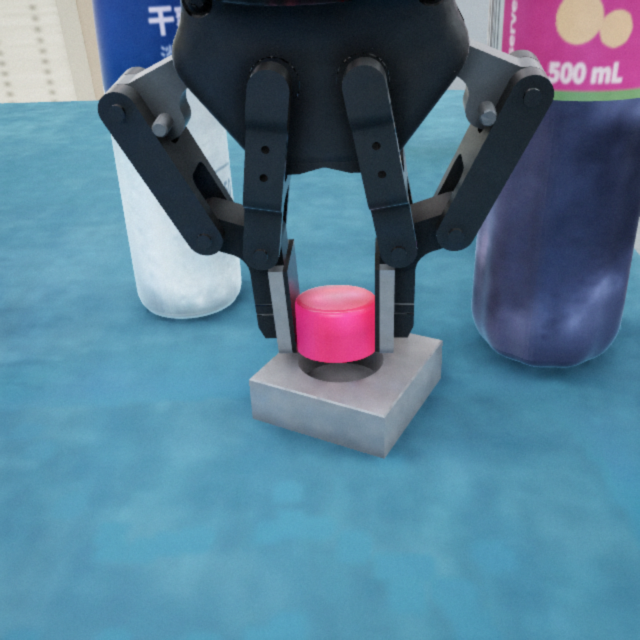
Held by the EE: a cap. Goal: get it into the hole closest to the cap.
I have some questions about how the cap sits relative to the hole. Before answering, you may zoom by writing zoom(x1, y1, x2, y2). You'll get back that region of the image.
zoom(240, 250, 420, 430)
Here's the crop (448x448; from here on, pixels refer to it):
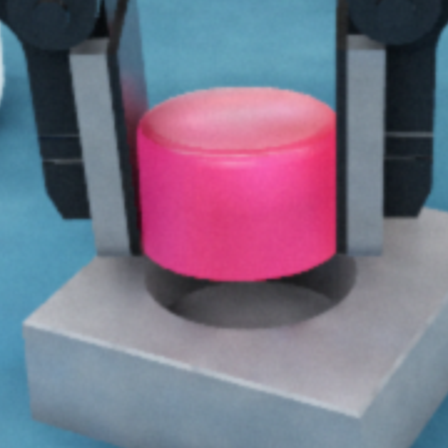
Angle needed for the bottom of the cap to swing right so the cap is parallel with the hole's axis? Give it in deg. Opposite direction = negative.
0.3
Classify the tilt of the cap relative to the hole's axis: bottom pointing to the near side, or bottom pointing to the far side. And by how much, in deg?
Near side, 6.3°
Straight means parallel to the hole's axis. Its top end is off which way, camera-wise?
Away from the camera.
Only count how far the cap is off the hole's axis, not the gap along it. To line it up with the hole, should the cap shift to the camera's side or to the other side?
the camera's side
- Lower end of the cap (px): (241, 237)
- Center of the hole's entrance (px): (250, 270)
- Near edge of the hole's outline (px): (252, 329)
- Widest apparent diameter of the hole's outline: 214 px
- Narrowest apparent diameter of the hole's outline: 112 px
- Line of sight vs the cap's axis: 65.8°
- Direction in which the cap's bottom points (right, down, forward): [0.03, 0.93, 0.38]
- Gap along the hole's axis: 4.5 mm
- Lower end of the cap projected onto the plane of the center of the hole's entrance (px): (242, 263)
